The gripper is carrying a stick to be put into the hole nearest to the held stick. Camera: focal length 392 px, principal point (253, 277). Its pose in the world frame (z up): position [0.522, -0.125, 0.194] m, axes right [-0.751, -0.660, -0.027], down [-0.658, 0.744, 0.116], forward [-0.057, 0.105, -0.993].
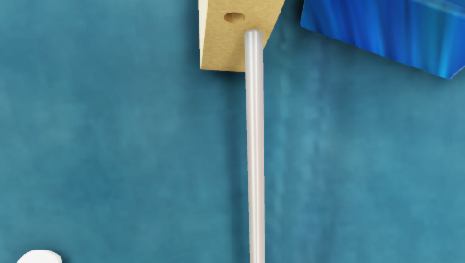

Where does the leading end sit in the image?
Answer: (253, 31)
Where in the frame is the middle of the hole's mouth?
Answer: (234, 17)
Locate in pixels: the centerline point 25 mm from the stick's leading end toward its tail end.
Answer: (255, 116)
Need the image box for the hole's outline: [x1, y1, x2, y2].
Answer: [223, 11, 245, 23]
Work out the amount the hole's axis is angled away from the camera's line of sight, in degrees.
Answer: 63
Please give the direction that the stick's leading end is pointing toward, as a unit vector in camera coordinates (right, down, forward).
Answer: [-0.02, -0.97, -0.25]
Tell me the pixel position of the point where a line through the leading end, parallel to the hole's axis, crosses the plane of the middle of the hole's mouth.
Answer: (253, 24)
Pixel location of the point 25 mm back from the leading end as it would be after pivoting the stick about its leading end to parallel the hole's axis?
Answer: (254, 113)
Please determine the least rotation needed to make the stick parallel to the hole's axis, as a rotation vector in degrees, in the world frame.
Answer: [6, 5, 0]
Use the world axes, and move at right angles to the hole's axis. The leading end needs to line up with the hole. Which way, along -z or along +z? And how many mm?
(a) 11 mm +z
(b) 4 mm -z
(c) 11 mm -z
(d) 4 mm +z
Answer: d
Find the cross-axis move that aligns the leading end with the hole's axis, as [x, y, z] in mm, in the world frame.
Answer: [4.3, 3.9, 4.2]
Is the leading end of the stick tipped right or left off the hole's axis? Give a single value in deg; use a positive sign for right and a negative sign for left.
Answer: -1
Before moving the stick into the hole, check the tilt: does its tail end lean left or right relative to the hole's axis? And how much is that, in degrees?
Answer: 1° right
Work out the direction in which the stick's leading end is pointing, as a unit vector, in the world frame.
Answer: [0.66, -0.73, 0.14]
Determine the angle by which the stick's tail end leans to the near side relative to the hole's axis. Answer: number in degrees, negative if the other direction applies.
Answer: -8
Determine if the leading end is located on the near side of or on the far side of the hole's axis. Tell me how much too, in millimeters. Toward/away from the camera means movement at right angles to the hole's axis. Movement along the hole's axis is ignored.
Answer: 4 mm to the far side
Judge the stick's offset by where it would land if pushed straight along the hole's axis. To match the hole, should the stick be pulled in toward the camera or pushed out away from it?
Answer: Pulled in
